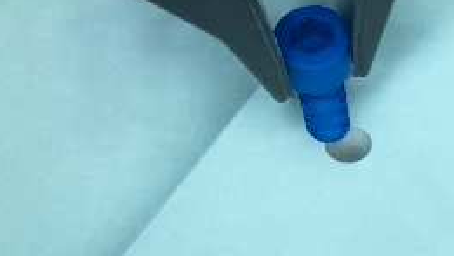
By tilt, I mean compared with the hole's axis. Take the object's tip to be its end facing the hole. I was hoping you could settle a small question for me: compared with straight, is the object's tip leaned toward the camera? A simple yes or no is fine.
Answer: No

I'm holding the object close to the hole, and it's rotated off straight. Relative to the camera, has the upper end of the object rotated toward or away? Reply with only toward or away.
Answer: toward

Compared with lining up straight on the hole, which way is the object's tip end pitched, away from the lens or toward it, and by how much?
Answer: Away from the lens, 6.0°

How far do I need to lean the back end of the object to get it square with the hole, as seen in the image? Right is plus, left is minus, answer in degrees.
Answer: 5.6°

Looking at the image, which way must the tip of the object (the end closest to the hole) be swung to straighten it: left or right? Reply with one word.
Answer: left

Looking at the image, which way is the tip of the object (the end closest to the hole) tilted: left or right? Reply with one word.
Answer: right

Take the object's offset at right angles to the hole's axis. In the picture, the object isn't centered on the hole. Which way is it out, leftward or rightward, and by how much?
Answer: Leftward, 3.8 mm

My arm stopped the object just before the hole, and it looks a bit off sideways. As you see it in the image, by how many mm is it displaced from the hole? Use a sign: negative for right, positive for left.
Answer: +3.8 mm

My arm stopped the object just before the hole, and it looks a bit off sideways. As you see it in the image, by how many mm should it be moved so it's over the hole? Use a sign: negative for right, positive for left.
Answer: -3.8 mm

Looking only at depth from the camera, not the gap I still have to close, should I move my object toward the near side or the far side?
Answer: Toward the near side.

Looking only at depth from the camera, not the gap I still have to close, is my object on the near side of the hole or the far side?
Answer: It's on the far side.

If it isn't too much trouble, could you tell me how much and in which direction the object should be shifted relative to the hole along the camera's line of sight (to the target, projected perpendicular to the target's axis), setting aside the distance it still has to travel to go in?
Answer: 1.6 mm toward the camera
